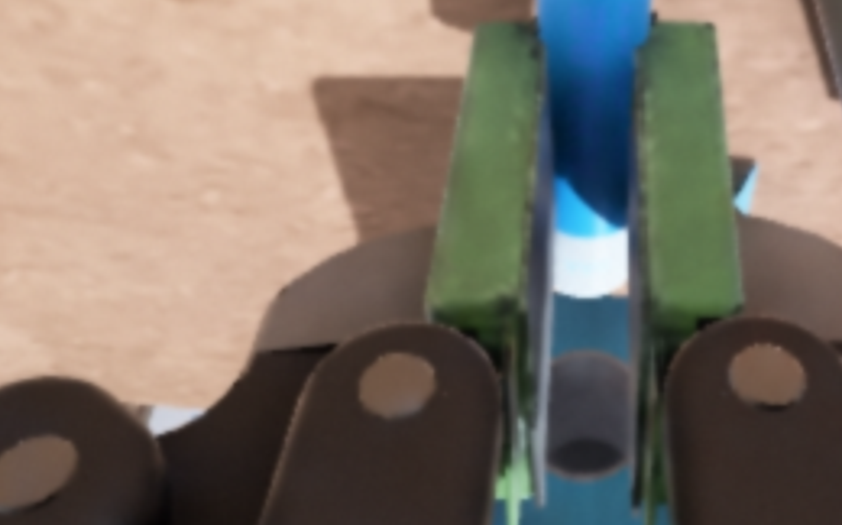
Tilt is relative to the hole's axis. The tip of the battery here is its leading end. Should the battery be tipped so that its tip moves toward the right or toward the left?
Its tip should move toward the right.
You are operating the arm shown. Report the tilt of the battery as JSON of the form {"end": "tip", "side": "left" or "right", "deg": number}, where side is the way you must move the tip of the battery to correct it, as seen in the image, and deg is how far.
{"end": "tip", "side": "right", "deg": 2}
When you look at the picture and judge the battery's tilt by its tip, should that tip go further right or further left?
The tip should go further right.
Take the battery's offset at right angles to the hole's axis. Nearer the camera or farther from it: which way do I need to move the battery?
Nearer the camera.
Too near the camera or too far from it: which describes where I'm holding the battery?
Too far from it.
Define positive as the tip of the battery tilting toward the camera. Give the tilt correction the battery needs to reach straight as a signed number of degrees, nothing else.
-14
